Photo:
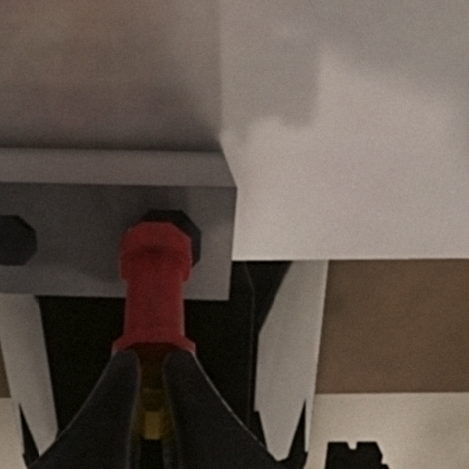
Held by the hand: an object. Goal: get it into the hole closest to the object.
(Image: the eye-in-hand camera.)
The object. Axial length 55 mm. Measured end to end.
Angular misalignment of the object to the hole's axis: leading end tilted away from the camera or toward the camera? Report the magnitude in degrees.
Toward, 21°
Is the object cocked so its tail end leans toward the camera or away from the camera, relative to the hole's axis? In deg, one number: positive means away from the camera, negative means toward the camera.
21
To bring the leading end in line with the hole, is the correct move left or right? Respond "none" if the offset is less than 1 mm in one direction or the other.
Right
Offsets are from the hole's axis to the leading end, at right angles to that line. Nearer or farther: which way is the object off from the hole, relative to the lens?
Nearer
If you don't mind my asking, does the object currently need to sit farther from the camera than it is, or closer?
farther
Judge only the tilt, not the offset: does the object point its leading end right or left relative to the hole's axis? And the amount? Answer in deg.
Left, 2°
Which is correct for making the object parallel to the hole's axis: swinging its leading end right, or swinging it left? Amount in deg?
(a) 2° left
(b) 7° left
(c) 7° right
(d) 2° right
d
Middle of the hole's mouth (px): (164,244)
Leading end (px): (155,245)
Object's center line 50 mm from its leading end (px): (152,405)
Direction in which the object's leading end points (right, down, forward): [0.01, -0.72, 0.69]
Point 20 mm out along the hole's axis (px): (163,273)
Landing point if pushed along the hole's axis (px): (156,237)
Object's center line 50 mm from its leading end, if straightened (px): (147,342)
